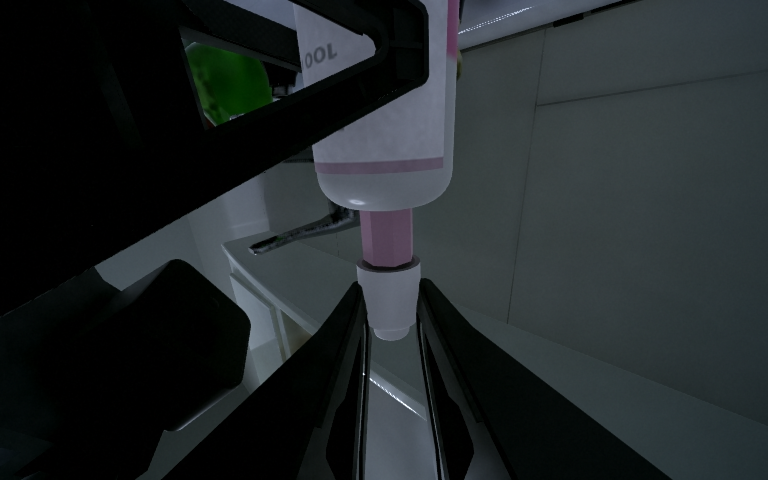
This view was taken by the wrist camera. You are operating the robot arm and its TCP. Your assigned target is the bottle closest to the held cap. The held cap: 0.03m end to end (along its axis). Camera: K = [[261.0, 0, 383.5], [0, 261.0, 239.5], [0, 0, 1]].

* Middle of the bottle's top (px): (388, 256)
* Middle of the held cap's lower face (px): (388, 260)
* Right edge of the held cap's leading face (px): (420, 259)
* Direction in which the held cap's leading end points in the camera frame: [-0.05, -0.97, -0.25]
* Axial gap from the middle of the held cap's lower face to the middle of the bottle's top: 2 mm
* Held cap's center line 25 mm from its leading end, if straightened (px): (391, 317)
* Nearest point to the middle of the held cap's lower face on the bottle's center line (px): (388, 260)
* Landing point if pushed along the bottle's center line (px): (388, 256)

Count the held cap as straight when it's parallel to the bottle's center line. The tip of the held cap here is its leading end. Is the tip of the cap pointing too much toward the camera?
No

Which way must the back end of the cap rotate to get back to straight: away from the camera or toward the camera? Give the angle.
Away from the camera, 5°

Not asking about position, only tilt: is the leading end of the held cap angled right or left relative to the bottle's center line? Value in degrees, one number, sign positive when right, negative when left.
0
